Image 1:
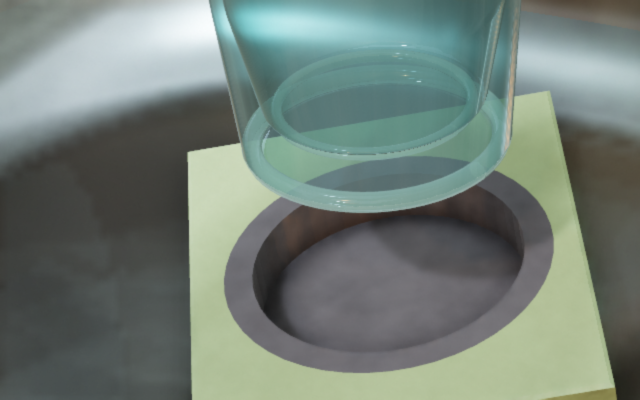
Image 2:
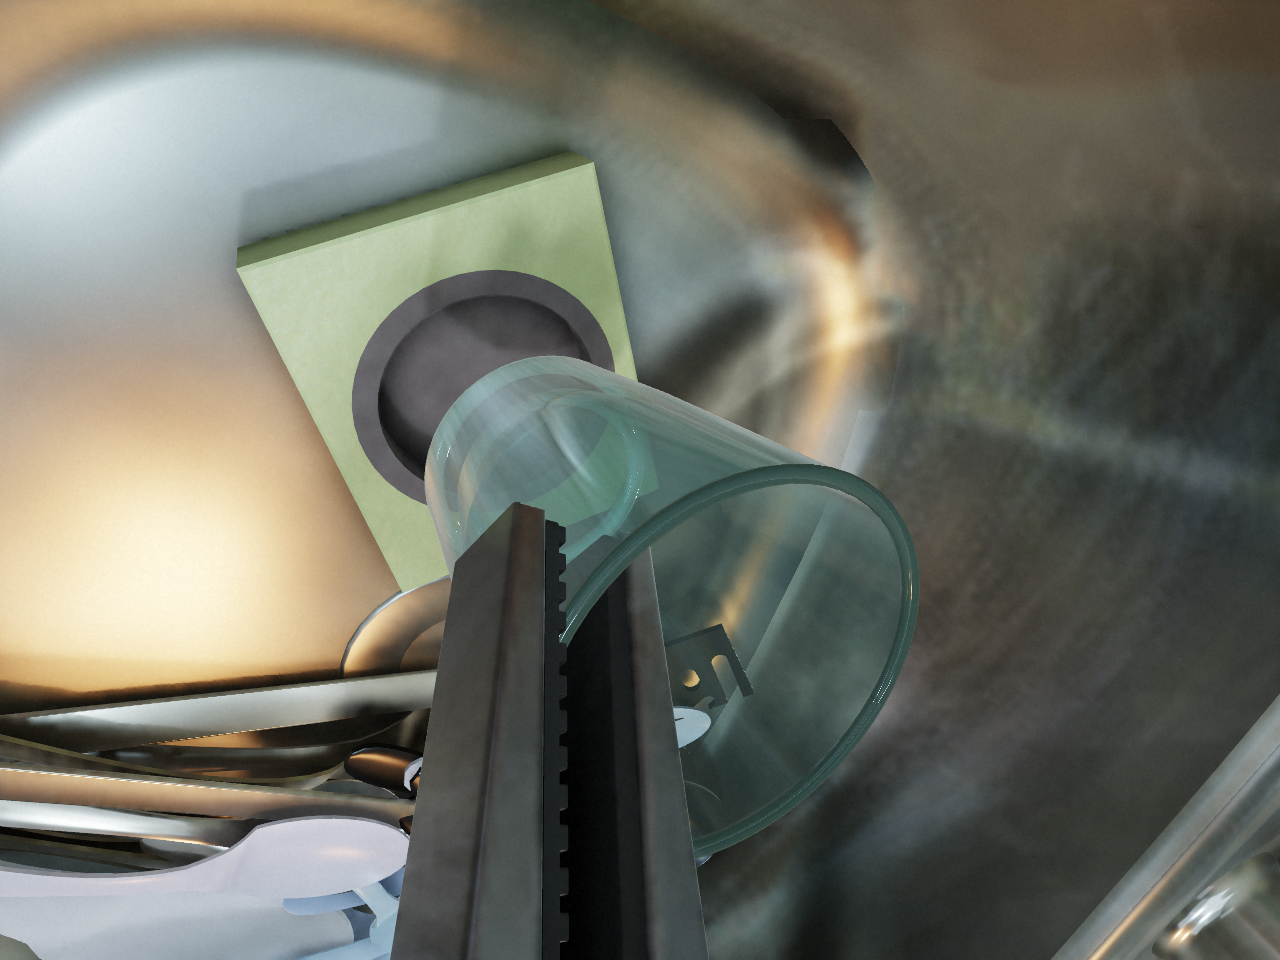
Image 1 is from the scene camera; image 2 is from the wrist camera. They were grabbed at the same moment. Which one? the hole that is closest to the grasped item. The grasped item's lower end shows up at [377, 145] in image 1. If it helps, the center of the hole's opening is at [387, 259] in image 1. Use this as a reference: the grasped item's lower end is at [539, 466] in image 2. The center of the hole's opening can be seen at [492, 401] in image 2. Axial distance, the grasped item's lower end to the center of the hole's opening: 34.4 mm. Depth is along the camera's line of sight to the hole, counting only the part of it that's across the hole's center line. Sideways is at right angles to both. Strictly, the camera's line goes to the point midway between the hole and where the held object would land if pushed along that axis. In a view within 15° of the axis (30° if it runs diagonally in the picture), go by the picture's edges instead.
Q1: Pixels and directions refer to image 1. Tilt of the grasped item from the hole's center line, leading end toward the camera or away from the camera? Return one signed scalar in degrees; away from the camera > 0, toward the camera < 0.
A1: -6
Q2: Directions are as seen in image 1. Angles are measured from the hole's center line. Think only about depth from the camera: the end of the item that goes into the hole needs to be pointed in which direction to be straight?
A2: Away from the camera
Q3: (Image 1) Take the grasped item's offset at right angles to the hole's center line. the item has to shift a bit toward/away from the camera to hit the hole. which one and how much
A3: away, 3.5 mm
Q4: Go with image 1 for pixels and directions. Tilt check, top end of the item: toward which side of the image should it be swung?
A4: Left
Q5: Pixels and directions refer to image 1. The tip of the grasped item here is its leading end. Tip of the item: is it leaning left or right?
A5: Left.
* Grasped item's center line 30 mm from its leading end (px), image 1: [368, 22]
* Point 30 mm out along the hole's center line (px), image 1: [366, 154]
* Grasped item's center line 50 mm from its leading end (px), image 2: [626, 559]
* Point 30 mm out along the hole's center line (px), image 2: [520, 451]
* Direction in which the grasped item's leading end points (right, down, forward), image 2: [-0.46, -0.38, 0.80]
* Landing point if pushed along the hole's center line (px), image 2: [505, 407]
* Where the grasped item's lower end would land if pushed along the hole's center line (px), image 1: [401, 266]
